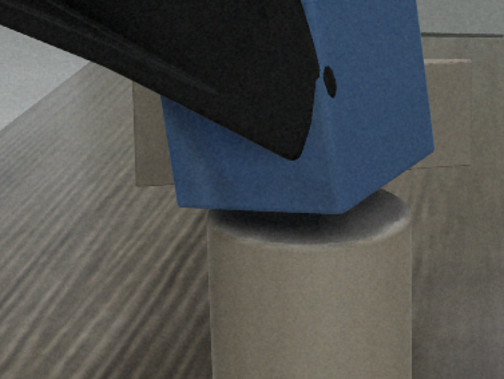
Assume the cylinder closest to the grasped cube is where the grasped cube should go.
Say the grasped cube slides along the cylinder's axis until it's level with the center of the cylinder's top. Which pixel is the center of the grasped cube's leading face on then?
[310, 206]

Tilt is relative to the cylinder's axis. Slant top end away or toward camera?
toward

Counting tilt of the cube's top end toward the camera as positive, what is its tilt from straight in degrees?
-2.4°

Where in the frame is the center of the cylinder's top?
[309, 207]

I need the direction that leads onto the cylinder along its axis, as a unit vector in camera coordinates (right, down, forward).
[0.01, 0.98, 0.19]

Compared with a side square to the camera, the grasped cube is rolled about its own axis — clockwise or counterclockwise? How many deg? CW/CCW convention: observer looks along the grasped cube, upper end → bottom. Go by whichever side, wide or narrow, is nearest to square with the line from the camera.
32.4° clockwise

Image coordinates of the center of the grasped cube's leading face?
[310, 178]

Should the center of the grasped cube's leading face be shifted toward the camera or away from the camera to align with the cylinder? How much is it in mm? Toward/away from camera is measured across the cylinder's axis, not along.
0.7 mm toward
